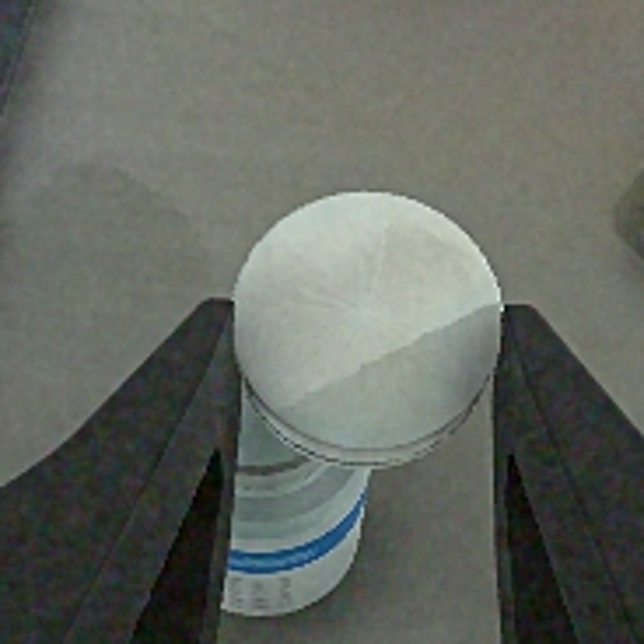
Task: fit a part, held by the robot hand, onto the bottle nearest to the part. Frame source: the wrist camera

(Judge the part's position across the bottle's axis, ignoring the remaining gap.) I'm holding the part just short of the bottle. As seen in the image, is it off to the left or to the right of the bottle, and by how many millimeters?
To the right, 12 mm

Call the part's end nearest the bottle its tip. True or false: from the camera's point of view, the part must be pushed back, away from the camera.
True

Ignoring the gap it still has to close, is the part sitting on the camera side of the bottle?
Yes

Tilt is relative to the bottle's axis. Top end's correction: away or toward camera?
away

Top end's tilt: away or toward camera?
toward
